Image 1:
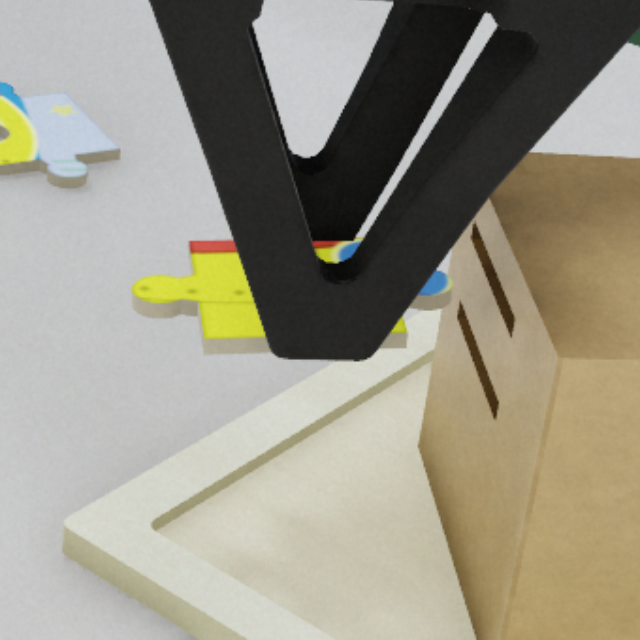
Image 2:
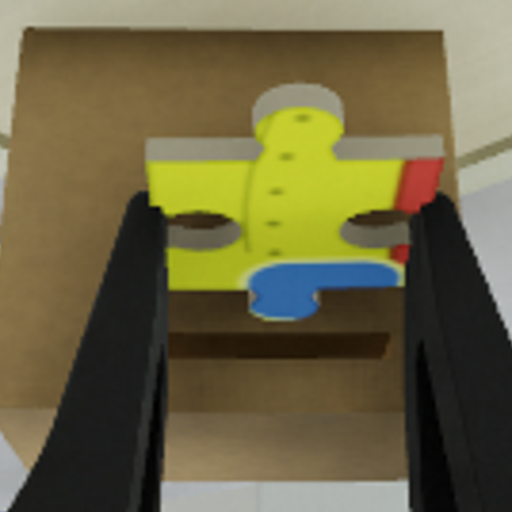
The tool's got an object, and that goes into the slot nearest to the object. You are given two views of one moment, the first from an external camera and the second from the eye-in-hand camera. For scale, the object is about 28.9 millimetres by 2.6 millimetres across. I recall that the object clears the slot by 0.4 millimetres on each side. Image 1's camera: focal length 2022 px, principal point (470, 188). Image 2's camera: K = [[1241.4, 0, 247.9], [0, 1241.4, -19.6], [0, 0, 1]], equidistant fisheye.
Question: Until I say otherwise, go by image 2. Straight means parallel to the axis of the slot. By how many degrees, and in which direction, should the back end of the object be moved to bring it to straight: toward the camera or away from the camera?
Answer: 4°, toward the camera

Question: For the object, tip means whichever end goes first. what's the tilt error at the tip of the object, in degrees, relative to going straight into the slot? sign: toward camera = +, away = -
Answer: +4°

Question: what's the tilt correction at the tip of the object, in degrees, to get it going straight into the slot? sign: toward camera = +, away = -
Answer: -4°

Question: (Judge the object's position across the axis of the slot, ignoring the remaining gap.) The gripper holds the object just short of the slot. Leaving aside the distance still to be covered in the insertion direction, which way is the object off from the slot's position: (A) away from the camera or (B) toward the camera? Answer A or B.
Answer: A

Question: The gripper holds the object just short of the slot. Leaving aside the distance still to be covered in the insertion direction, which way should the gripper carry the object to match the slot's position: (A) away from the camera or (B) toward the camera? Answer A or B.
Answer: B

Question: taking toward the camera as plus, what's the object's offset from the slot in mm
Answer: -2.7 mm
